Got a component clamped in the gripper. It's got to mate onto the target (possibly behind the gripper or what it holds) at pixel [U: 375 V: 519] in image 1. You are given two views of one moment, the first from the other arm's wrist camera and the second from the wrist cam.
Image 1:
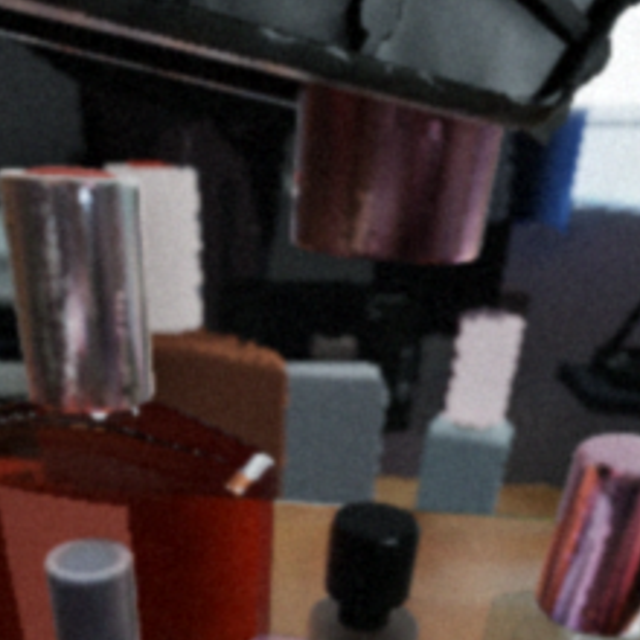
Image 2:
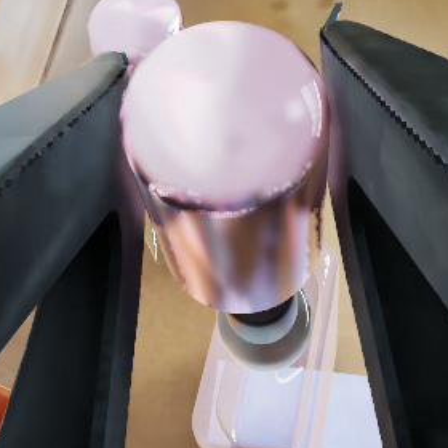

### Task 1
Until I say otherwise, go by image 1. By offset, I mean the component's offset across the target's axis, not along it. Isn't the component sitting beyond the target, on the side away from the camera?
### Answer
No

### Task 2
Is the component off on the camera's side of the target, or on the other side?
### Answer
the camera's side

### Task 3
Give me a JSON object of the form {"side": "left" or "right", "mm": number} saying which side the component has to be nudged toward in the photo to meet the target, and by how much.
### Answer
{"side": "right", "mm": 2.9}
